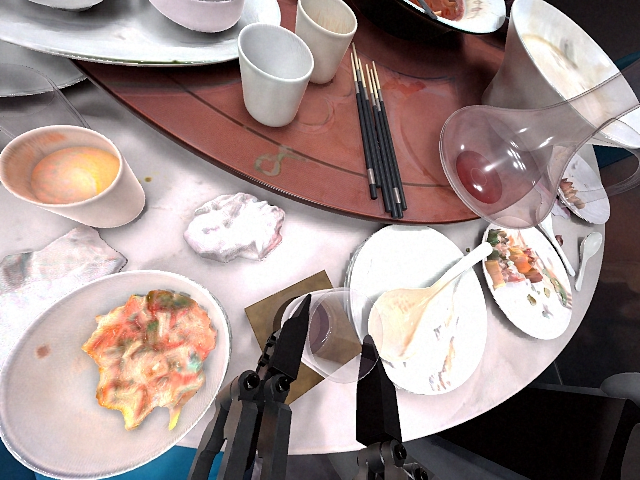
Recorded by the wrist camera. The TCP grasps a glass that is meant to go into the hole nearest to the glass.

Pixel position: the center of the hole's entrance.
(302, 325)
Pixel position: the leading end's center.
(307, 323)
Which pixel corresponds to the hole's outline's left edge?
(272, 326)
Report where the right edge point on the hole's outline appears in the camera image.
(329, 324)
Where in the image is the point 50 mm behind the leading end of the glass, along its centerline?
(333, 329)
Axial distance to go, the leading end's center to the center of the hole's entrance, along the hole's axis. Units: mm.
Can't tell exactly when looking along the axis: probably 15 to 39 mm. A look from the side would settle it.
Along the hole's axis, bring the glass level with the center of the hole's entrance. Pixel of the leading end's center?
(302, 322)
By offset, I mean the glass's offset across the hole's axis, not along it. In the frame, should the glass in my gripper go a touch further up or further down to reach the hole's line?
down
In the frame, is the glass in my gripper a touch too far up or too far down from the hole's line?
up
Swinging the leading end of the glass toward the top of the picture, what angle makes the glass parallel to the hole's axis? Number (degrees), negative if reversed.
-1
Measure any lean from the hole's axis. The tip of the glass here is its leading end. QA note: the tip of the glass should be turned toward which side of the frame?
Right
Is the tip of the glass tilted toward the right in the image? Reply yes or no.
no
